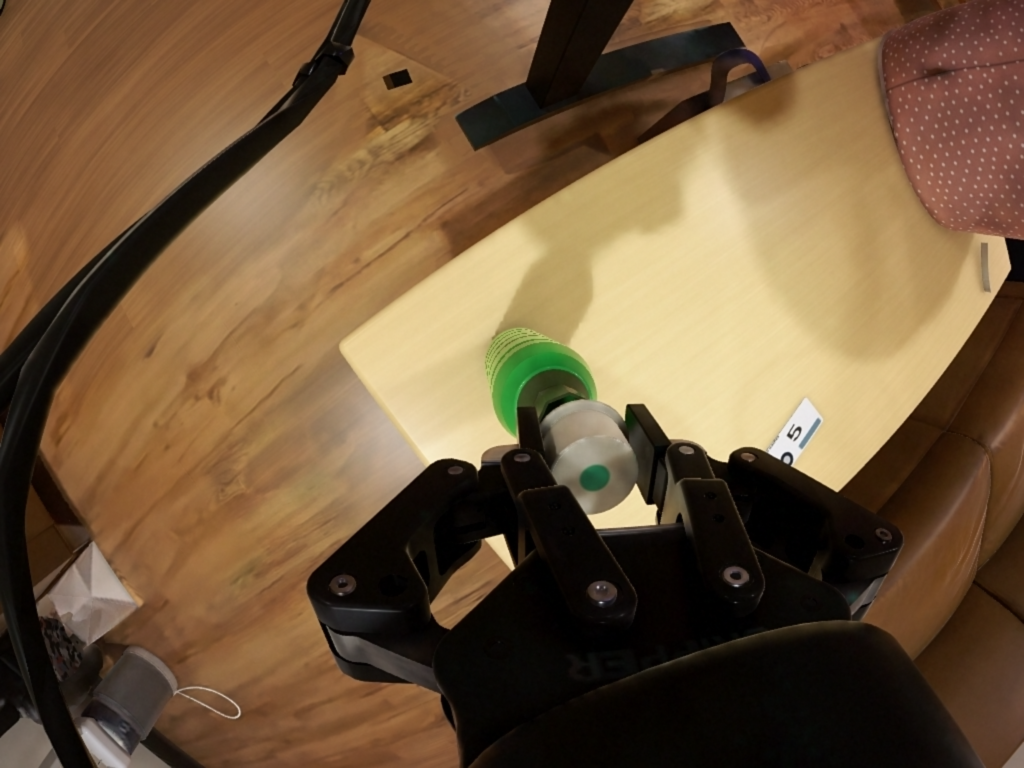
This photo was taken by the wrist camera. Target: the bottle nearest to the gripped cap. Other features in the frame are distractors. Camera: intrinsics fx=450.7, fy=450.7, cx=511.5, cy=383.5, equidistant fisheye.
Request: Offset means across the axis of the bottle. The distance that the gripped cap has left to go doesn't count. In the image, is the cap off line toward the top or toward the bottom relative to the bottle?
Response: Toward the top
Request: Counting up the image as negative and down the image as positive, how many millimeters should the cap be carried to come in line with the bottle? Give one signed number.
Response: +3.1 mm
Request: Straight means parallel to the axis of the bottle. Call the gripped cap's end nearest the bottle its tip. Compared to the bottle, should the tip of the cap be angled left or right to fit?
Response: Left.
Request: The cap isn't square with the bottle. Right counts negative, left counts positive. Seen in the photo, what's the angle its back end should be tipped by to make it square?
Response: -2.1°
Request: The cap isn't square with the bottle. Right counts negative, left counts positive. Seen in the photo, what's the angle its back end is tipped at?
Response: 2.1°
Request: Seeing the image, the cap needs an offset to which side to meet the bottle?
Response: The right
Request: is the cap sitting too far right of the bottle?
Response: no
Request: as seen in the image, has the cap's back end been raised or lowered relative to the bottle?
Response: it's been lowered.
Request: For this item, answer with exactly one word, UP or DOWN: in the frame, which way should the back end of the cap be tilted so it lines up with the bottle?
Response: UP
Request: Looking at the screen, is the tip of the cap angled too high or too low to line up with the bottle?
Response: Too high
